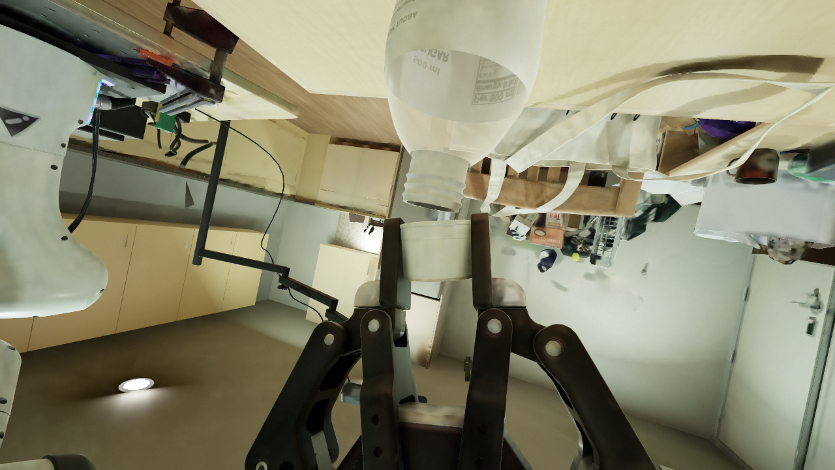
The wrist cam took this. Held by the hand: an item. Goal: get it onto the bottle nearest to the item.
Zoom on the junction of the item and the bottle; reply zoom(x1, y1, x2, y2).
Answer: zoom(380, 160, 540, 320)
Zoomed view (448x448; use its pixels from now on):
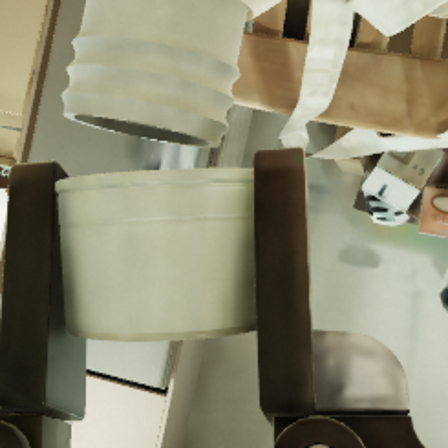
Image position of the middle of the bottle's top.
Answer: (141, 130)
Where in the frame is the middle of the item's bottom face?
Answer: (159, 176)
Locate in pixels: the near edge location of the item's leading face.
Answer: (162, 169)
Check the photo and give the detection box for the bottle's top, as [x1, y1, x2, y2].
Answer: [63, 112, 220, 147]
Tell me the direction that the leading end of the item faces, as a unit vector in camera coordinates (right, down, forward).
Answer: [-0.05, -1.00, 0.03]
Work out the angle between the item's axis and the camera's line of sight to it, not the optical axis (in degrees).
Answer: 86°
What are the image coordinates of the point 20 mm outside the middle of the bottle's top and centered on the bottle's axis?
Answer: (115, 255)
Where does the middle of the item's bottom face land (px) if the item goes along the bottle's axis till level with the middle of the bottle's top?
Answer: (168, 134)
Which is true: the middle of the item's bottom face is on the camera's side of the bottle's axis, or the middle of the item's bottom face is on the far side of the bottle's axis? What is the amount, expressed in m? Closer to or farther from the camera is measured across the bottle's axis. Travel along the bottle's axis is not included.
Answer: Unclear from this view: probably between 0.009 m to the camera's side and 0.004 m to the far side. A closer look or another angle would help.
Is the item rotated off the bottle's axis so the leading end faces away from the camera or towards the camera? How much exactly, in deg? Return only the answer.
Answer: away, 1°
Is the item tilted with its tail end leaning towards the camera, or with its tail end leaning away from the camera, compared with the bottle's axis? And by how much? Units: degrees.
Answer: towards, 1°
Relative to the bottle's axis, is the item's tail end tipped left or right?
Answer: right
